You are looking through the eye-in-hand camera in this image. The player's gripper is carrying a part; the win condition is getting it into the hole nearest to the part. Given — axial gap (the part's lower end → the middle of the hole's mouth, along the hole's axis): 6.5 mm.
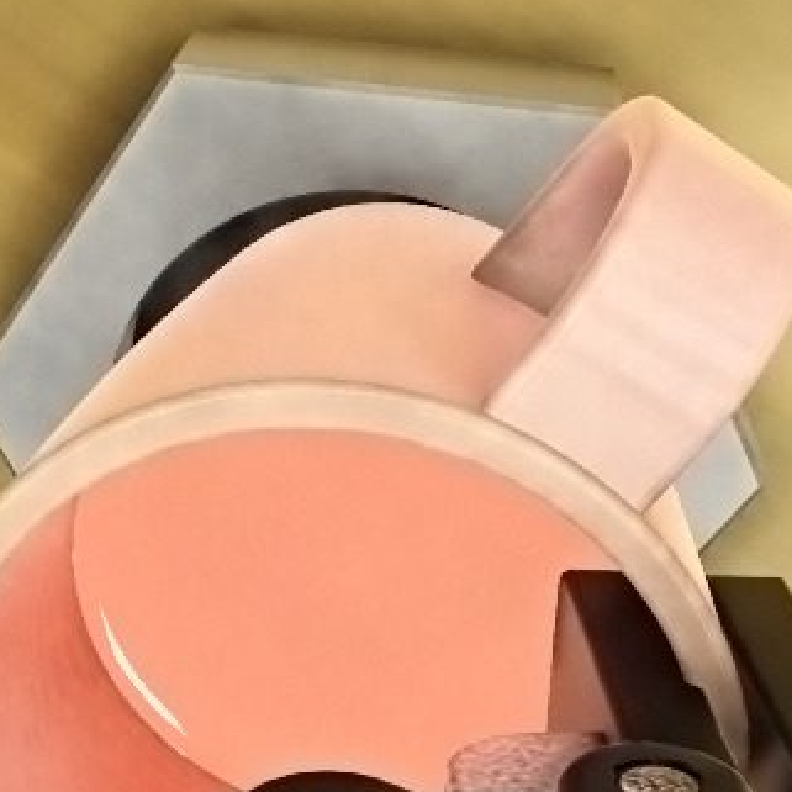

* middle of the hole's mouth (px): (356, 437)
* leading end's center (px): (392, 418)
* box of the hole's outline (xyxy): [107, 192, 613, 655]
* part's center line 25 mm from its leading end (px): (369, 527)
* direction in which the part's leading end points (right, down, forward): [0.14, -0.49, 0.86]
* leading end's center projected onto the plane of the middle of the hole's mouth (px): (397, 393)
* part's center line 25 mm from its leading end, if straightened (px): (368, 528)

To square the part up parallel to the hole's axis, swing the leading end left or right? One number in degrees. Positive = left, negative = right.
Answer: -0.1

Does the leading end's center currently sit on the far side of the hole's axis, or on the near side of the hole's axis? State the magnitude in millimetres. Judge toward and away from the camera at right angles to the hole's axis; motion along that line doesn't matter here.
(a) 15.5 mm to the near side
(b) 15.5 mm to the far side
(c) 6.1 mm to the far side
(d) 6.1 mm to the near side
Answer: d

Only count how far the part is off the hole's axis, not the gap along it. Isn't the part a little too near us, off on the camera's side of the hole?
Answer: Yes
